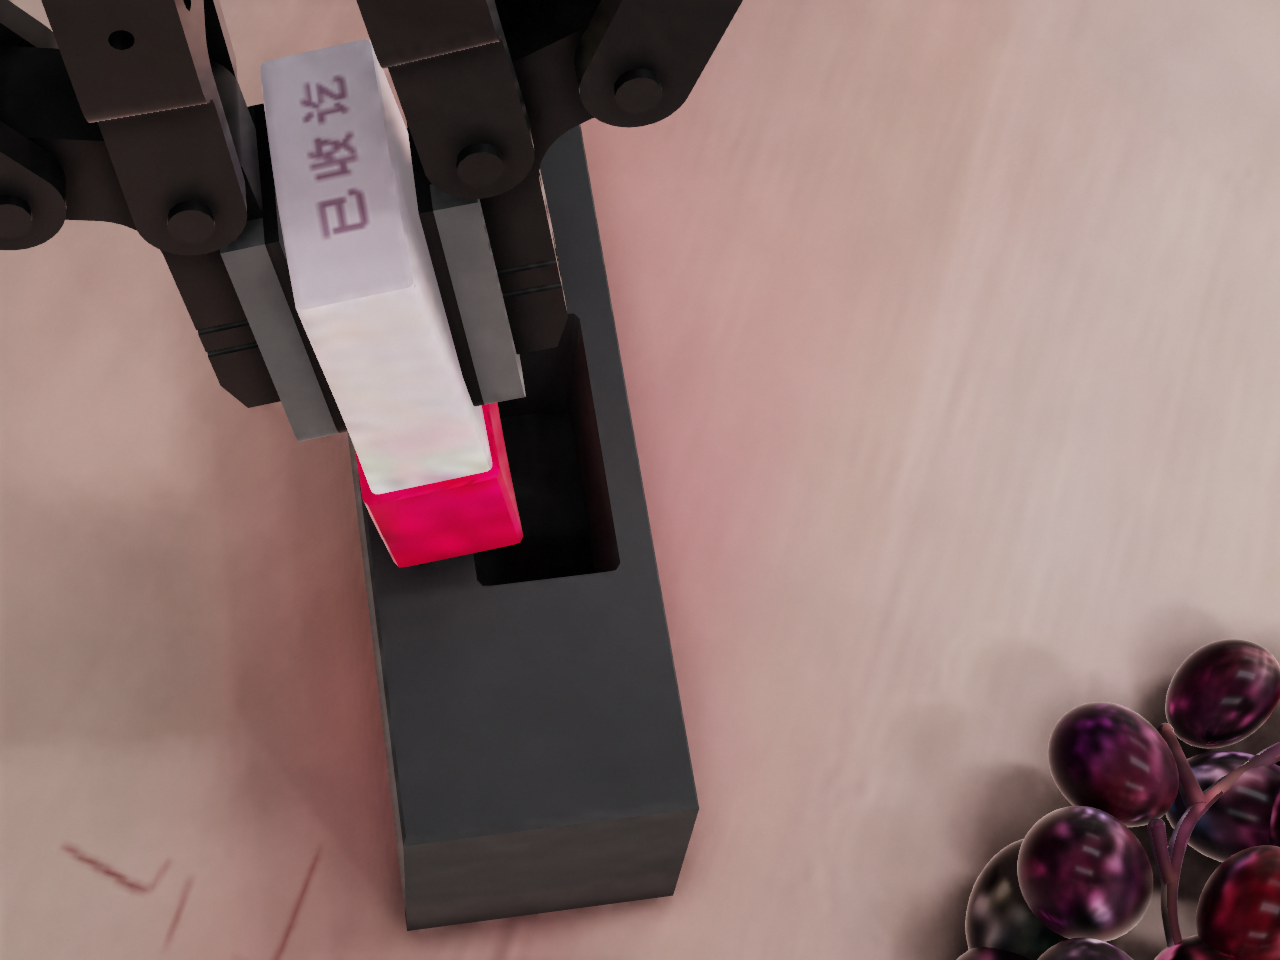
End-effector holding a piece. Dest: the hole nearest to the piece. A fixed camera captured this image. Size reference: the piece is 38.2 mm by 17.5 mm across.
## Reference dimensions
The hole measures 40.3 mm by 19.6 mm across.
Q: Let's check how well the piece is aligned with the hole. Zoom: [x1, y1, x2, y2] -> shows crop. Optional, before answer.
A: [120, 20, 840, 740]
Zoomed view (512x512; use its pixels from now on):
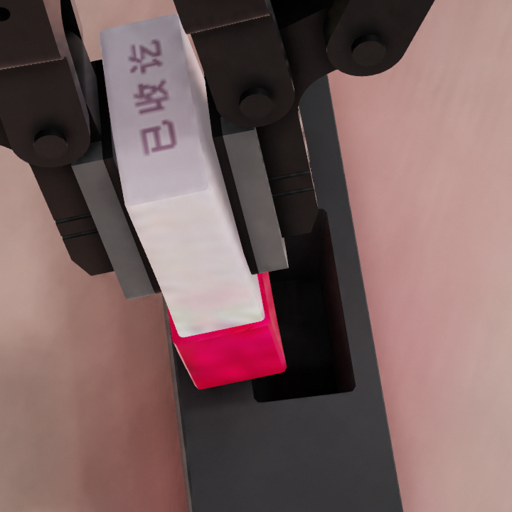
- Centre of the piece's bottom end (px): [226, 291]
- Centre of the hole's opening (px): [291, 302]
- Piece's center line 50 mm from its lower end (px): [173, 157]
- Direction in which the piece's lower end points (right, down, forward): [0.10, 0.42, 0.90]
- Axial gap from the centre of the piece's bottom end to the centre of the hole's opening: 8.8 mm
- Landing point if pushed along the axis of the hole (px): [226, 312]
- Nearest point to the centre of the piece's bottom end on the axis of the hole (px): [292, 282]
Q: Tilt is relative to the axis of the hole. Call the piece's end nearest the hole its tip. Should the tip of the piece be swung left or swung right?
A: It should be swung left.
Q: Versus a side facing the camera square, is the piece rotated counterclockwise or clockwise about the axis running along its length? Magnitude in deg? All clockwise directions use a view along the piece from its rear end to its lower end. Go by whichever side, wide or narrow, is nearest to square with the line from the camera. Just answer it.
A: Clockwise, 11°
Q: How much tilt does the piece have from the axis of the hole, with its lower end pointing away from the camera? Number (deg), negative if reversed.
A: 1
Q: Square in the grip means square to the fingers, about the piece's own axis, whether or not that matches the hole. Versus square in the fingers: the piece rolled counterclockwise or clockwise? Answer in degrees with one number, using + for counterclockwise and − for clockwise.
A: 1
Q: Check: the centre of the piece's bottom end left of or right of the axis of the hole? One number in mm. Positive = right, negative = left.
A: -12.4
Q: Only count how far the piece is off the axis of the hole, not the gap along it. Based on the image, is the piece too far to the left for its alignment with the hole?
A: Yes
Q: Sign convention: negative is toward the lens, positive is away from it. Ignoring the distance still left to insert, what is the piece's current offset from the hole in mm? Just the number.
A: -2.5
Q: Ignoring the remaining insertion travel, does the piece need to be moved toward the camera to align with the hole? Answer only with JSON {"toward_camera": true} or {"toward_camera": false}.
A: {"toward_camera": false}
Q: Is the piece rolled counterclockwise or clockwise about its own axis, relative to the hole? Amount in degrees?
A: Counterclockwise, 1°
